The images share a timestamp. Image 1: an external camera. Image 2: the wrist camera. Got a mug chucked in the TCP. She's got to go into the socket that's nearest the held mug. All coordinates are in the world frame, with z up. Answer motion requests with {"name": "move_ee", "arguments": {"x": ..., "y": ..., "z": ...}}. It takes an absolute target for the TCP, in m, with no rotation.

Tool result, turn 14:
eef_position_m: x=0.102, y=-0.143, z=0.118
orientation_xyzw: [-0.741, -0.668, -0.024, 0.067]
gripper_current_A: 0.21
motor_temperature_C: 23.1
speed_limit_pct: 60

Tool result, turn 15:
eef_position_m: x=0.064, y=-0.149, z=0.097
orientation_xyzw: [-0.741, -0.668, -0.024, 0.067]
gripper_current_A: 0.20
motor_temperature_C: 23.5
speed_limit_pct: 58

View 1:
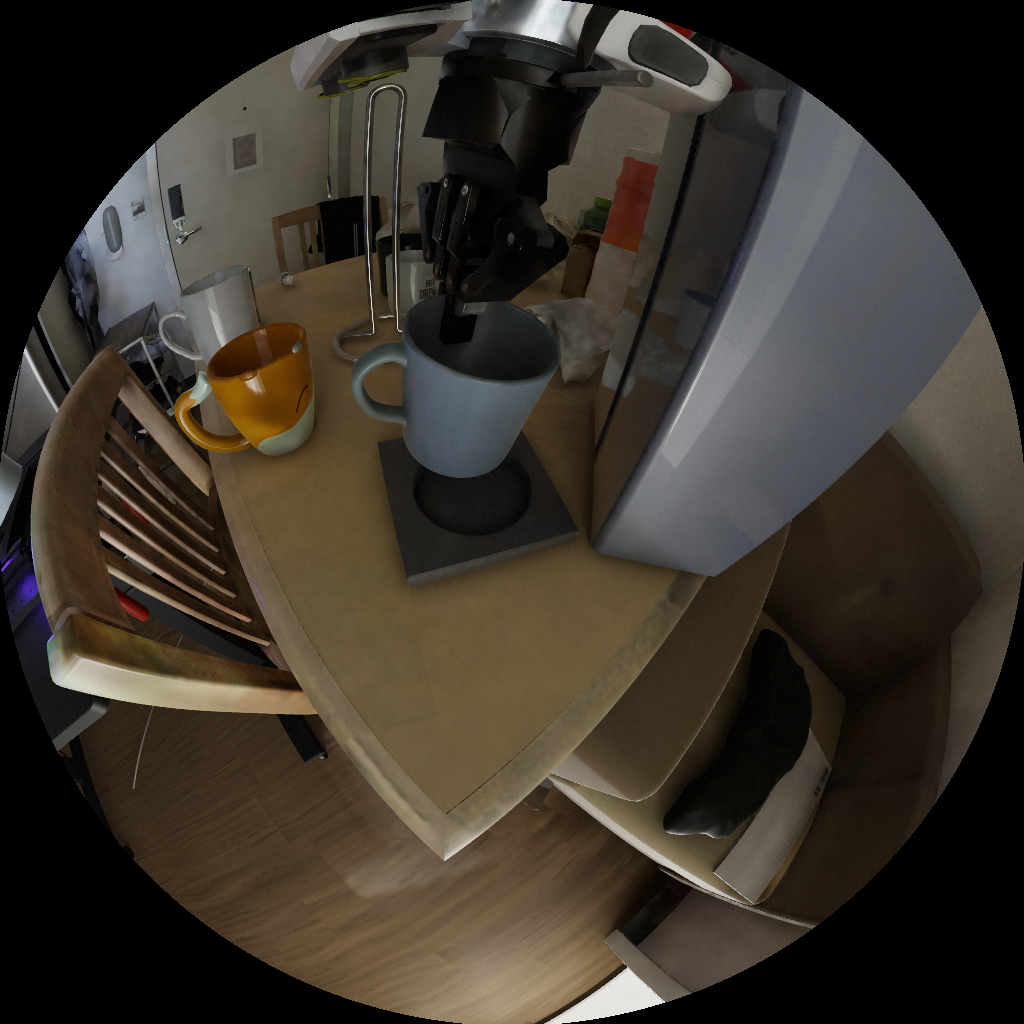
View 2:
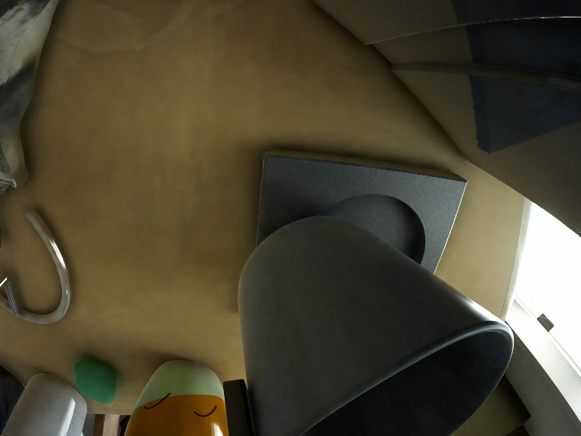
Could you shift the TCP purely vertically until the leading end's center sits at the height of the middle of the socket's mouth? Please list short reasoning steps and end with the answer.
Now at x=0.064, y=-0.149, z=0.097
Move by x=0.000, y=0.000, z=-0.020
x: 0.064 + 0.000 = 0.064
y: -0.149 + 0.000 = -0.149
z: 0.097 - 0.020 = 0.077
=> {"name": "move_ee", "arguments": {"x": 0.064, "y": -0.149, "z": 0.077}}
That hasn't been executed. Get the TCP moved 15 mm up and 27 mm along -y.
{"name": "move_ee", "arguments": {"x": 0.064, "y": -0.176, "z": 0.112}}
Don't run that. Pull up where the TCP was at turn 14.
x=0.102, y=-0.143, z=0.118
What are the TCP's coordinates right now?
x=0.064, y=-0.149, z=0.097
